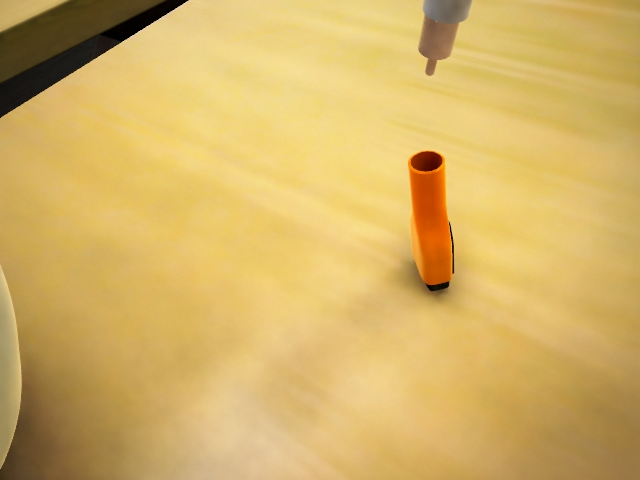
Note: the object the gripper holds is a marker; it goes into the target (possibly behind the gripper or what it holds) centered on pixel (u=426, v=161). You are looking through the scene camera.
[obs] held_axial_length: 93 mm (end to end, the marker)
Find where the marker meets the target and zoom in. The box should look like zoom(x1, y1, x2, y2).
zoom(260, 10, 510, 260)
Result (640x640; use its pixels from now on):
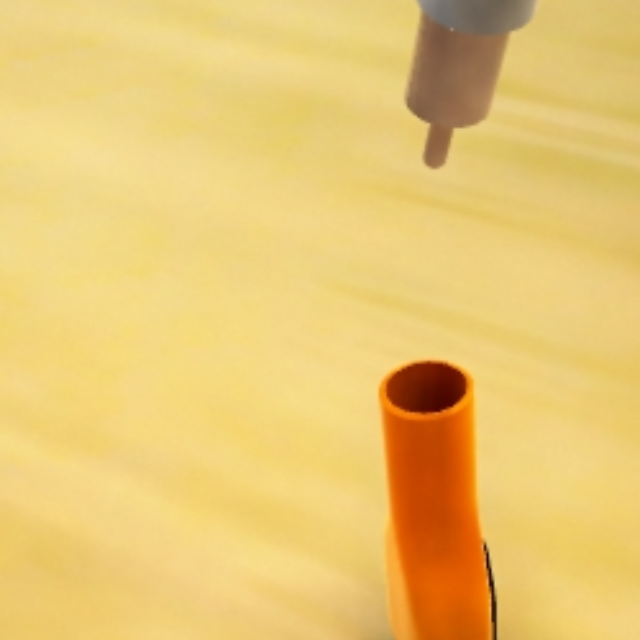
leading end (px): [432, 166]
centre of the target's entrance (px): [426, 387]
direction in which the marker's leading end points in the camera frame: [-0.03, 0.58, 0.81]
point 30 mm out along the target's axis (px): [412, 142]
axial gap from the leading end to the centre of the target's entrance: 29.0 mm
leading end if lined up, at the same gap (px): [413, 152]
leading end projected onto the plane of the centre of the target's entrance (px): [443, 403]
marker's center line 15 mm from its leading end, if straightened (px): [426, 15]

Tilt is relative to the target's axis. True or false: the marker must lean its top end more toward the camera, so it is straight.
False

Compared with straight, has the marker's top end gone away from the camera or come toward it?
Toward

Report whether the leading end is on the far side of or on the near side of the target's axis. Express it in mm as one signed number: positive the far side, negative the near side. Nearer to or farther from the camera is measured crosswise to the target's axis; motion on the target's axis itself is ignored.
-2.9

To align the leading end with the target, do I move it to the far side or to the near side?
far side

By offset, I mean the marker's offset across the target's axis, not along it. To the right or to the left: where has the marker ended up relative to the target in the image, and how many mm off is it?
To the right, 1.8 mm

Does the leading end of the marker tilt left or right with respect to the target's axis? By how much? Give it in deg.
left, 12 degrees
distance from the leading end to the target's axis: 3.4 mm
